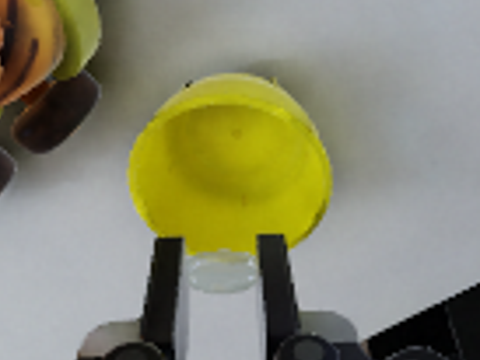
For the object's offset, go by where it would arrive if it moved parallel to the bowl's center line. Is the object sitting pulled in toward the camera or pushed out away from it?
Pushed out away from the camera, 7.5 mm.

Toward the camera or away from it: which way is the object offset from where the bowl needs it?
Away

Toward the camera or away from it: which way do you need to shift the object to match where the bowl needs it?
Toward

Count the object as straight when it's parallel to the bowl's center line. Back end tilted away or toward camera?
away

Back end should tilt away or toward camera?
toward

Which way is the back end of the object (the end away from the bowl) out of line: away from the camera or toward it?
Away from the camera

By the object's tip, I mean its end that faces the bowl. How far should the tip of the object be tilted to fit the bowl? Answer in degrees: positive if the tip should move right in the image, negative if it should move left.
+7.6°

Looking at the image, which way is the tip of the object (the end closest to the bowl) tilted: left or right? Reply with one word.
left

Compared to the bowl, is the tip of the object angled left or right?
Left.
